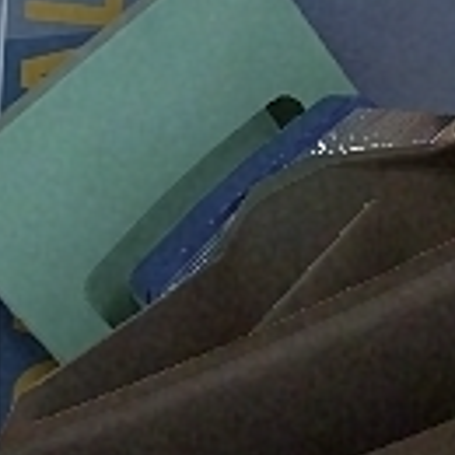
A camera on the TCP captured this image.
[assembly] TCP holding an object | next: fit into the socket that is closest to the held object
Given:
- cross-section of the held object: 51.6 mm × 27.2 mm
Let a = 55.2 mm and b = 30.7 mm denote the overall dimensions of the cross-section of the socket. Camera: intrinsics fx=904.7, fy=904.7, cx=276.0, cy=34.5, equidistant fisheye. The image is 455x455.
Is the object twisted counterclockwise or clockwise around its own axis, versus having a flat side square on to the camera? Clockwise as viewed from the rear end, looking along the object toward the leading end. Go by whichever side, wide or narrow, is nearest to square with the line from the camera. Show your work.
Across its leading end, its midline runs from (160, 328) to (365, 137)
Square to the camera, that would run from (216, 363) to (317, 96)
So it's rolled about 29° clockwise
So: clockwise
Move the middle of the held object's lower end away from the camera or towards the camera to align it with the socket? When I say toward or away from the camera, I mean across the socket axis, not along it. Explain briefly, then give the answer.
Leading end at (267, 230), socket at (231, 239)
Gap along the axis ≈ 8.9 mm
Pushed straight in, it lands at (244, 225)
Its miss has a component of 9.4 px away from the camera
Scale that way ≈ 4.84 px/mm
Offset = 9.4 / 4.84 = 1.9 mm
So: towards
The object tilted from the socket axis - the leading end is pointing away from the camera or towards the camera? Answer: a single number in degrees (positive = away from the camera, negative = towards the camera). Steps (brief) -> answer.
If it were straight, the object would be seen about 29° from end-on
It's seen about 28° from end-on
Its rear end leans 29 - 28 = 1° towards the camera, so its leading end points away from the camera
So: 1
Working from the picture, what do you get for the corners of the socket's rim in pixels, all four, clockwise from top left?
(69, 282), (284, 80), (371, 198), (178, 399)
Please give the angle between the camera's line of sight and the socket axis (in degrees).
27
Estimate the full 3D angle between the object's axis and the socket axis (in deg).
4
